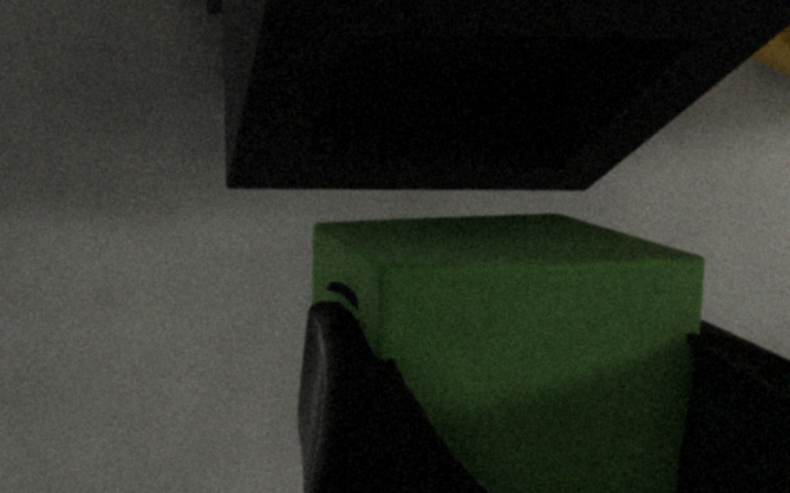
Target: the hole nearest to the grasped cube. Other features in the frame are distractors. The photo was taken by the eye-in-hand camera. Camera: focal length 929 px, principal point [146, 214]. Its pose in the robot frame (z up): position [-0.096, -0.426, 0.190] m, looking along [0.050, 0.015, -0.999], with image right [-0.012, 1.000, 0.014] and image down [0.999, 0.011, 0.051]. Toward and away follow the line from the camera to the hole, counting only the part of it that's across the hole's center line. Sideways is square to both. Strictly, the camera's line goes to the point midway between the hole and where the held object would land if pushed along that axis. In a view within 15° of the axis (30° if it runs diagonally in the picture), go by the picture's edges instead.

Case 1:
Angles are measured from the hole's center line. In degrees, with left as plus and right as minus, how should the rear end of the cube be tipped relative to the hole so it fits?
-8°
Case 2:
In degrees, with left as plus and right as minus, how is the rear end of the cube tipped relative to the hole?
+8°
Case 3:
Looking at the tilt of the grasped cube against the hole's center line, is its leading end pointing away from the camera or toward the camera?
Toward
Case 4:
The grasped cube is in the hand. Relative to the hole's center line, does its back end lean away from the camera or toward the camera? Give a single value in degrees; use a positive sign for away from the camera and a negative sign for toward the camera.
26
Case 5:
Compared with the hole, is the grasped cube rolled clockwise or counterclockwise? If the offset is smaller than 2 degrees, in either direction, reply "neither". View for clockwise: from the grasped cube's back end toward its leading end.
neither
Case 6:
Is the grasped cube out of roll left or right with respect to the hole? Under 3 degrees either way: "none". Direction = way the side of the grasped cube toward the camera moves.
none
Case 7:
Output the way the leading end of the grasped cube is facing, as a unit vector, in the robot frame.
[-1.00, -0.04, 0.08]
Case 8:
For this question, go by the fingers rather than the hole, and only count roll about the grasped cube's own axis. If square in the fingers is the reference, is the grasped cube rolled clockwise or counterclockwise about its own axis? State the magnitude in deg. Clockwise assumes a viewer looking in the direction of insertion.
0 degrees
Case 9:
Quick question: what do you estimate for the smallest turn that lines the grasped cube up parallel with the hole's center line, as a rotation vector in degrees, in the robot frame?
[1, -27, -2]
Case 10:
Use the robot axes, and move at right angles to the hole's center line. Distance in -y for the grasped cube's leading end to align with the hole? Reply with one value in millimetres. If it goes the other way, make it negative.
-0.1
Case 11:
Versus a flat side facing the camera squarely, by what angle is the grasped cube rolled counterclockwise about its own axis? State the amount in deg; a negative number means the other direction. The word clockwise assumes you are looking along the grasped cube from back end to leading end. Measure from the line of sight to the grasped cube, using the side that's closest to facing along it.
-22
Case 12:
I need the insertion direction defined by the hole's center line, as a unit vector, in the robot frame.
[-0.92, 0.00, -0.38]
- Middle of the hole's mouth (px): [471, 111]
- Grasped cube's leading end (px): [483, 234]
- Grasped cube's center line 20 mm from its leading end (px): [480, 392]
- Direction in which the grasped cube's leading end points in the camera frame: [-0.03, -0.99, -0.13]
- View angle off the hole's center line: 65 degrees
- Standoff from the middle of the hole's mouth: 16.4 mm
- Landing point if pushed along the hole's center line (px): [468, 113]
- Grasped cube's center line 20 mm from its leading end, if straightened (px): [503, 399]
